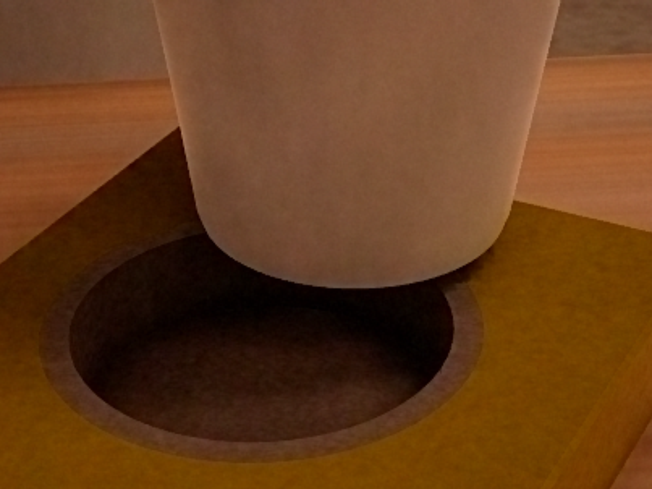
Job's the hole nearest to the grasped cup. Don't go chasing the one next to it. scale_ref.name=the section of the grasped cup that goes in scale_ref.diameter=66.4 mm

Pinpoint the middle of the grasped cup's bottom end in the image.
(352, 206)

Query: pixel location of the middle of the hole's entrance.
(261, 323)

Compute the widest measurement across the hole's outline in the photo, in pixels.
384 px

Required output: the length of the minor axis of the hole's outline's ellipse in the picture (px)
215 px

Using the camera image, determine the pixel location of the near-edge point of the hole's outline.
(258, 442)

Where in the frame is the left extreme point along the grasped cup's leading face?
(198, 208)

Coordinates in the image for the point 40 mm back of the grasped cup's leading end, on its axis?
(355, 17)

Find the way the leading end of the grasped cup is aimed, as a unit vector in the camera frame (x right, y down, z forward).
[0.02, 0.83, 0.55]

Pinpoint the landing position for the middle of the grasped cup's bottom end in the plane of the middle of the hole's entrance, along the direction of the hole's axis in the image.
(352, 230)

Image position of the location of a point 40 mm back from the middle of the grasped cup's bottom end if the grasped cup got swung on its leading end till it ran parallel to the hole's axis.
(352, 16)

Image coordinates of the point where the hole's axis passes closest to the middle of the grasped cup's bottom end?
(260, 297)

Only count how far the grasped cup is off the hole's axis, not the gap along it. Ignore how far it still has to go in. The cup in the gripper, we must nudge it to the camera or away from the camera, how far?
To the camera, 32.6 mm.
